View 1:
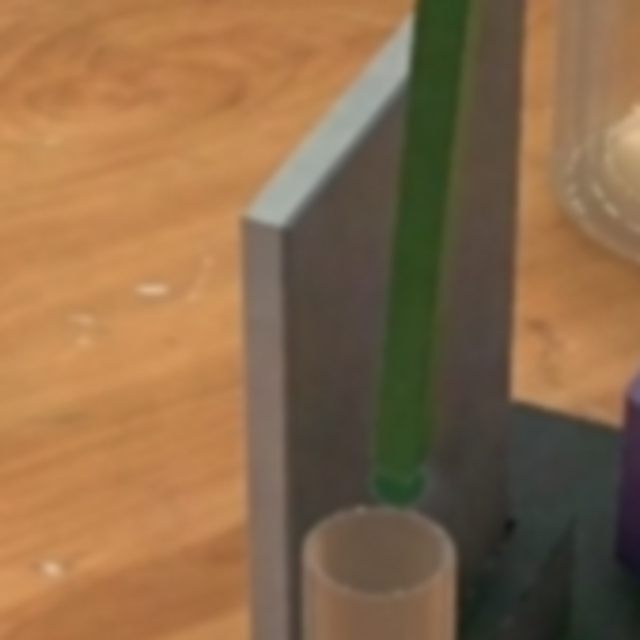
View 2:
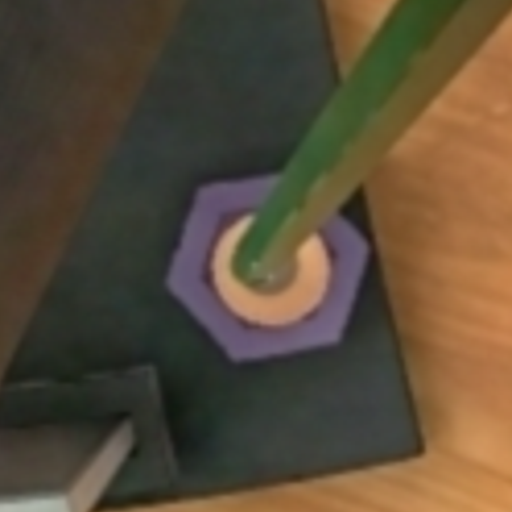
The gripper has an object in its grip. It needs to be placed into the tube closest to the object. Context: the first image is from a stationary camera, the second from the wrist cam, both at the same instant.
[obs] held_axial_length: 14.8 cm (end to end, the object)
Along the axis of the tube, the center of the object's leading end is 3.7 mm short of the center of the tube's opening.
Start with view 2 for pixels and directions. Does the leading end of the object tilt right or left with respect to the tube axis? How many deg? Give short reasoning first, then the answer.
Leading end at (248, 268)
50 mm back along its center line: (321, 176)
If it were straight, that would be at (245, 273)
The difference has a component of 73.1 px right
At about 13.04 px/mm, that's 73.1 / 13.04 = 5.6 mm
Its rear end leans asin(5.6 / 50) = 6° that way, so its leading end points left
=> left, 6°

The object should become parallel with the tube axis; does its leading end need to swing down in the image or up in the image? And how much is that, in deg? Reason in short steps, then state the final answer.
Leading end at (248, 268)
50 mm back along its center line: (321, 176)
If it were straight, that would be at (245, 273)
The difference has a component of 101.3 px up in the image
At about 12.69 px/mm, that's 101.3 / 12.69 = 8.0 mm
Its rear end leans asin(8.0 / 50) = 9° that way, so its leading end points down in the image
=> up, 9°

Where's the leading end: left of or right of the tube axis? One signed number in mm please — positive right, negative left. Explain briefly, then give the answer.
Leading end at (248, 268), tube at (271, 268)
Gap along the axis ≈ 3.7 mm
Pushed straight in, it lands at (248, 268)
Its miss has a component of 22.8 px left
Scale that way ≈ 9.13 px/mm
Offset = 22.8 / 9.13 = 2.5 mm
=> -2.5
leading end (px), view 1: (396, 500)
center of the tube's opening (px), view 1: (378, 551)
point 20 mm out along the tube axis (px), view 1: (380, 351)
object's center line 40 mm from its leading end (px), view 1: (435, 138)
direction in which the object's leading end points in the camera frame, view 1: [-0.17, 0.57, 0.81]
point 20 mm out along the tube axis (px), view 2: (273, 270)
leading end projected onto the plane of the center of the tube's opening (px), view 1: (396, 535)

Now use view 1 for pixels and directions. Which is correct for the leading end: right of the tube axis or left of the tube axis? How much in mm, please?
right, 1.4 mm

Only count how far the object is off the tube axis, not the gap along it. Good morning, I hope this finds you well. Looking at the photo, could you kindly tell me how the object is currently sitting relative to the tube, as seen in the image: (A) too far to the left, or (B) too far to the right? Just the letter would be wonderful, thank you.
B

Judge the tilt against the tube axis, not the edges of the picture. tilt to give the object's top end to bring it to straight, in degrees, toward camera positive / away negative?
-11°

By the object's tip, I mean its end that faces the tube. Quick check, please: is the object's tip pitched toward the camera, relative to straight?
No
